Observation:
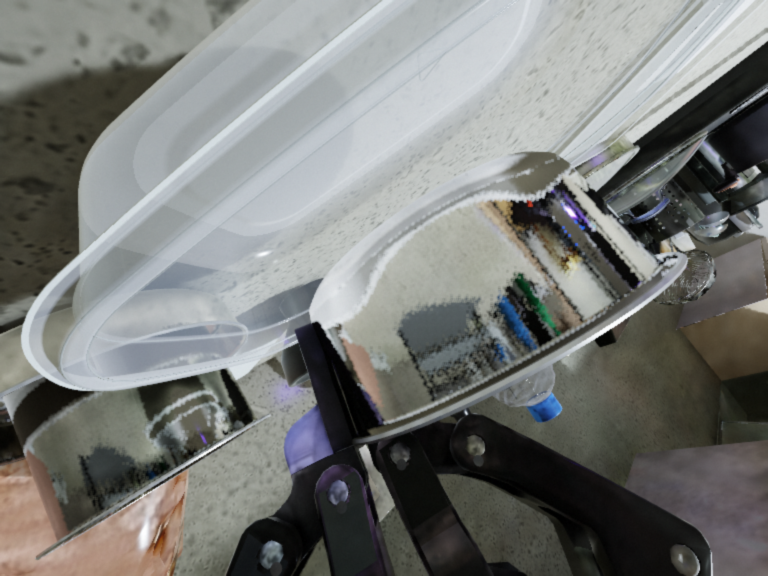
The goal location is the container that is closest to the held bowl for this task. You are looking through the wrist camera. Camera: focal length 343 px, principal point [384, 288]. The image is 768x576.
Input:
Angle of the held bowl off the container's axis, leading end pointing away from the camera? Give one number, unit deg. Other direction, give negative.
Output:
1

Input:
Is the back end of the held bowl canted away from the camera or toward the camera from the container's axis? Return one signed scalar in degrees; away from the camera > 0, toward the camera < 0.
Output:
-1

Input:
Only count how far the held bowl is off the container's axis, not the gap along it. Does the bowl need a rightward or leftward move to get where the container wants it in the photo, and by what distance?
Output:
Rightward, 12.4 mm

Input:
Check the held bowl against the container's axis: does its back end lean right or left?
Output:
Left

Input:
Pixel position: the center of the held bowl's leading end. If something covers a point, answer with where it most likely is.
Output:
[426, 242]

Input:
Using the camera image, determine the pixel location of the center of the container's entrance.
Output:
[445, 207]

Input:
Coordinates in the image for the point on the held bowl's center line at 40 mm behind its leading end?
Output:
[489, 340]

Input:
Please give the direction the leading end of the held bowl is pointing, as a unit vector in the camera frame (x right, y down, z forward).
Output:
[-0.50, -0.84, 0.19]

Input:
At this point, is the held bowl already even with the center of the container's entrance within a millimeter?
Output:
No

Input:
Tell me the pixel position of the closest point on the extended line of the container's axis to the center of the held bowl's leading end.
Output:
[455, 222]
